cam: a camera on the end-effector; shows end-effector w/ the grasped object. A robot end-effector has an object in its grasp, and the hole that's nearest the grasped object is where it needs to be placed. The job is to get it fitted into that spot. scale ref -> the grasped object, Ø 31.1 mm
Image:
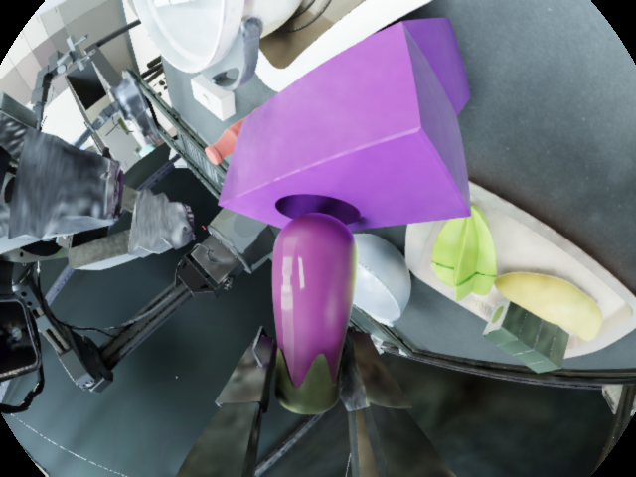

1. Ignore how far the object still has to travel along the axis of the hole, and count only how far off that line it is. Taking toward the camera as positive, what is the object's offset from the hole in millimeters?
4.4 mm
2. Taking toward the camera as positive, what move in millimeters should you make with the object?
-4.4 mm
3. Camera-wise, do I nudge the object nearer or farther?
farther
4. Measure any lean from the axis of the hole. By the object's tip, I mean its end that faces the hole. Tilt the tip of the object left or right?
Right
